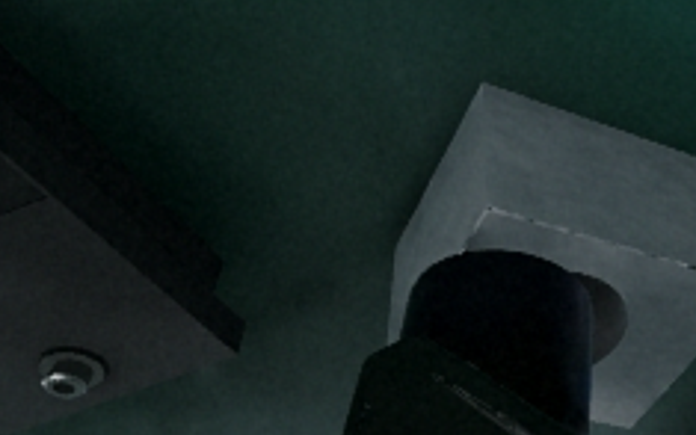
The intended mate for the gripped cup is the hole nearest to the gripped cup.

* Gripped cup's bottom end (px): (501, 305)
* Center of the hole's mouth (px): (545, 329)
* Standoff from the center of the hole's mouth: 13 mm
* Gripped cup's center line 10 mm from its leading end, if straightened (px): (503, 346)
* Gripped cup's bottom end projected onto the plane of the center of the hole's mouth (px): (499, 260)

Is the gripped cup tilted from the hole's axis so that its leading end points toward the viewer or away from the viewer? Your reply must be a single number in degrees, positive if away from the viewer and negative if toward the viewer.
-5

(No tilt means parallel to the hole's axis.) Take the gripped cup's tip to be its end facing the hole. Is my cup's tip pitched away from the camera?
No.

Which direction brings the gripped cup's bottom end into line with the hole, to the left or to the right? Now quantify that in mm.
9 mm right

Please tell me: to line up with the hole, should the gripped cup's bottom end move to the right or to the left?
Right

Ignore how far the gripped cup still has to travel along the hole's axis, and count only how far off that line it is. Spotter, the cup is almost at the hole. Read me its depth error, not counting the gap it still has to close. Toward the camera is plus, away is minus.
+25 mm

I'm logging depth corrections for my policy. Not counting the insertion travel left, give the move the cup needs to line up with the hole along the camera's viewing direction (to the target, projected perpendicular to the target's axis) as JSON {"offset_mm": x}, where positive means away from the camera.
{"offset_mm": 25}
